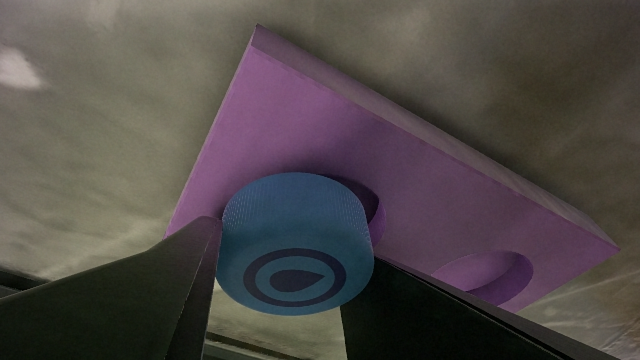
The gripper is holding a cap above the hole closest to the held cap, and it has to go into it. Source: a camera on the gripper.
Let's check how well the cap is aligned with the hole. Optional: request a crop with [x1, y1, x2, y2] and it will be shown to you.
[160, 50, 470, 360]
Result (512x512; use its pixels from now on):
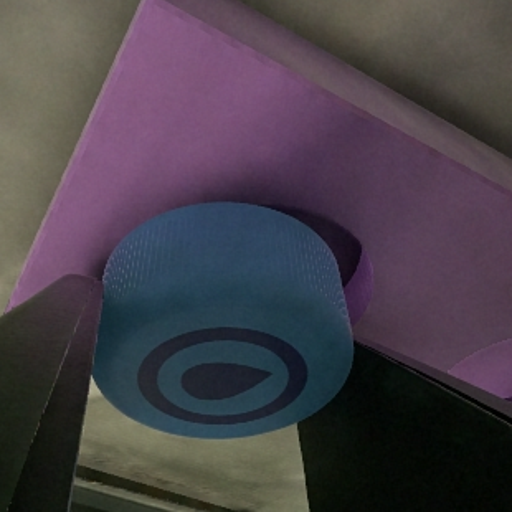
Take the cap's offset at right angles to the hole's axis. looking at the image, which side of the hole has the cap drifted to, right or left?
left
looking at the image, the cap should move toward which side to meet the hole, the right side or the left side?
the right side
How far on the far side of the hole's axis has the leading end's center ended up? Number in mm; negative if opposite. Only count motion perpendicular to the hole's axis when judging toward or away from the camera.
-4.3
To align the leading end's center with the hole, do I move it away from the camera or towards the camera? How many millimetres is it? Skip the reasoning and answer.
4.3 mm away
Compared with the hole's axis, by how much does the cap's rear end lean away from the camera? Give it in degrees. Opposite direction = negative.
1
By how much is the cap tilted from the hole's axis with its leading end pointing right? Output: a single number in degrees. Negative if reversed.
0
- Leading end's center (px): (223, 293)
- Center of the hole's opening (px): (258, 295)
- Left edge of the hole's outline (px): (141, 302)
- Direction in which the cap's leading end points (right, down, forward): [-0.06, -0.64, 0.76]
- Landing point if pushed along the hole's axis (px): (223, 277)
